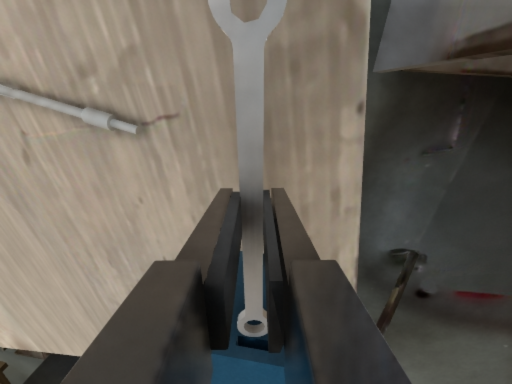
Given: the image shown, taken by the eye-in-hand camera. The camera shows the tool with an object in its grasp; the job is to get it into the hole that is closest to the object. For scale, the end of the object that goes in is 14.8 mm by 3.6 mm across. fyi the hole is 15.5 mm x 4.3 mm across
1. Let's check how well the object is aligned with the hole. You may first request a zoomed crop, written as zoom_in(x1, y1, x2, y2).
zoom_in(160, 220, 320, 380)
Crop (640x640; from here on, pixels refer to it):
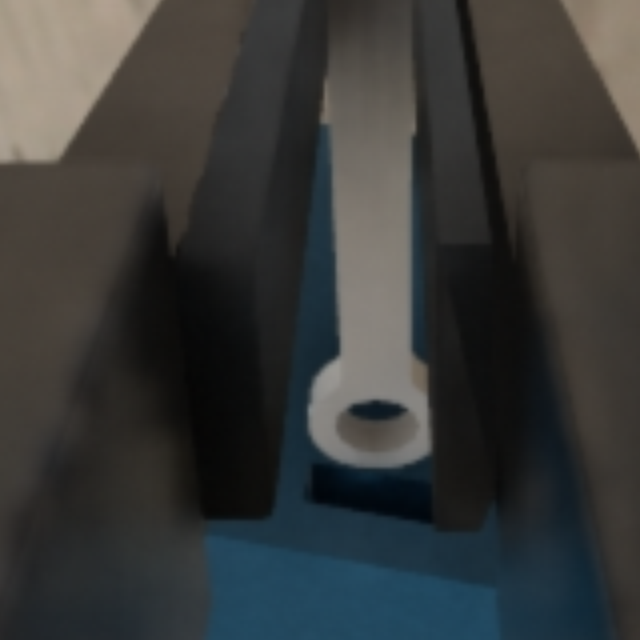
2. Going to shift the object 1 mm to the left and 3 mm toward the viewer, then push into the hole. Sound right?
No. Twist the object 9 degrees clockwise, as seen from its back end. Then make that move, and push it straight in.
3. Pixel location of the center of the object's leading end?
(378, 452)
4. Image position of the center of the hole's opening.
(373, 493)
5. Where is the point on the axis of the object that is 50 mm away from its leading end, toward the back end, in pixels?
(368, 105)
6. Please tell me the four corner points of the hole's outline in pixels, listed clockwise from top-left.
(310, 462), (444, 485), (440, 525), (301, 501)
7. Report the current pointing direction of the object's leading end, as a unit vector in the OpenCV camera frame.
[0.01, 0.90, 0.44]
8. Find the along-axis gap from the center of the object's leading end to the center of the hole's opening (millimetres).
3 mm
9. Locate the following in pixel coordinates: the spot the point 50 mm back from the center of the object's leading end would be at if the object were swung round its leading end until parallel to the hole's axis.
(378, 101)
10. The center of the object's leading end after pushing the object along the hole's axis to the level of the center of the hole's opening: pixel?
(378, 467)
